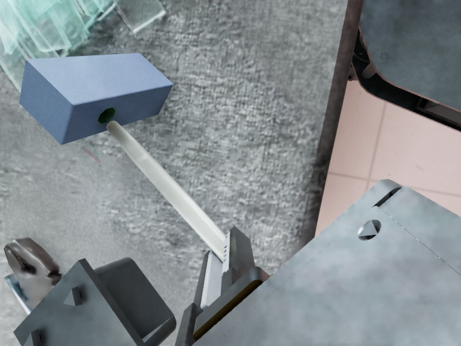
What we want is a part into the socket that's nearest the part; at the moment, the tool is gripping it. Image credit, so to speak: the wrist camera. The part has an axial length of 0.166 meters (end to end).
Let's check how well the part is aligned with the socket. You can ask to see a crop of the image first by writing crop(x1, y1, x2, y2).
crop(80, 80, 180, 180)
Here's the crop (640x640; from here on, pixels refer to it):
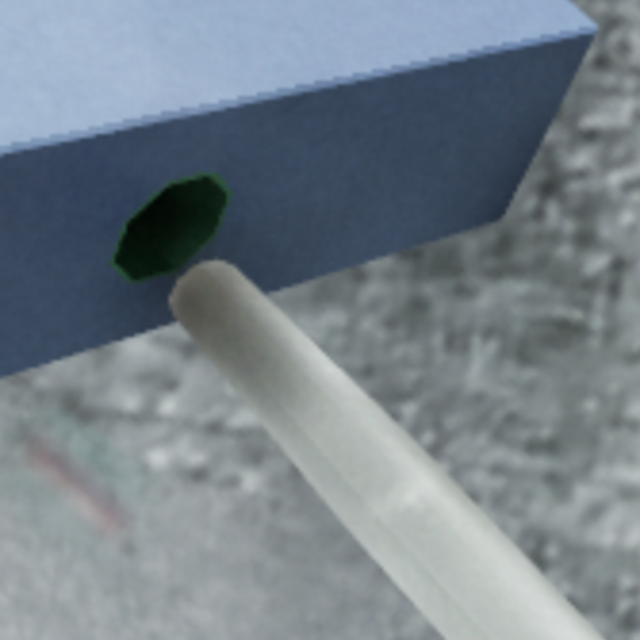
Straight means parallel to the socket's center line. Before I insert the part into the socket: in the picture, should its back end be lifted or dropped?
Lifted
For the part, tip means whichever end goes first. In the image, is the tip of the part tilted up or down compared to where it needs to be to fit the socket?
up
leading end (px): (198, 283)
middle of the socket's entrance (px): (172, 228)
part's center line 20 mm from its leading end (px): (339, 438)
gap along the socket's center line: 1.1 mm
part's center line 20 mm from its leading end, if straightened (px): (351, 431)
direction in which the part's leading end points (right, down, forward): [-0.69, -0.71, 0.14]
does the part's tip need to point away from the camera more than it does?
no
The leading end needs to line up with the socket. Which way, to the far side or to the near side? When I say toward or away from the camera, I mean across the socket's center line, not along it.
near side
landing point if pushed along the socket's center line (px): (189, 275)
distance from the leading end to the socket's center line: 8.4 mm
